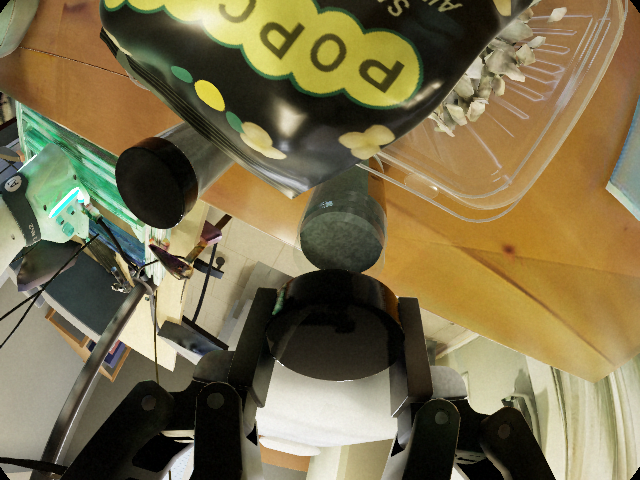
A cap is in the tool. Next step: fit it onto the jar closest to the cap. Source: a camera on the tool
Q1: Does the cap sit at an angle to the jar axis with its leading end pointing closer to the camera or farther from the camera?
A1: Farther
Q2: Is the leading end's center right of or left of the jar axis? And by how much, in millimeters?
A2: Right, 2.8 mm
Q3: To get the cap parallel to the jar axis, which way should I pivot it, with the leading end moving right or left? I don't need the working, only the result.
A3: Right
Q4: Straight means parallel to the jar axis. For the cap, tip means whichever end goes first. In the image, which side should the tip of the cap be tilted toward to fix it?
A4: Right
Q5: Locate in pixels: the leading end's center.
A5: (335, 318)
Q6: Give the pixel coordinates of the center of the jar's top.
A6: (340, 246)
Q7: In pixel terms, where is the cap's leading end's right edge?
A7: (398, 324)
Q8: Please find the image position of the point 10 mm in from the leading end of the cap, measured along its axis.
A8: (334, 342)
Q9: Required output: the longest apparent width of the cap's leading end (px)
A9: 130 px
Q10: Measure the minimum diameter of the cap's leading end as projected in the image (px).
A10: 85 px
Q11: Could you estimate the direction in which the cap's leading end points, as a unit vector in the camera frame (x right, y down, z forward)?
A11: [0.09, -0.54, 0.84]
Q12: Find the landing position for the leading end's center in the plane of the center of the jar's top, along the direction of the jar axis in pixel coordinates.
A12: (346, 247)
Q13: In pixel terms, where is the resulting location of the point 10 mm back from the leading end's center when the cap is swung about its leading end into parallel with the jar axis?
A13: (331, 343)
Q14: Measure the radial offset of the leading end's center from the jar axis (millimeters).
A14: 2.9 mm
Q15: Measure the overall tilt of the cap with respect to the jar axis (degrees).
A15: 7 degrees
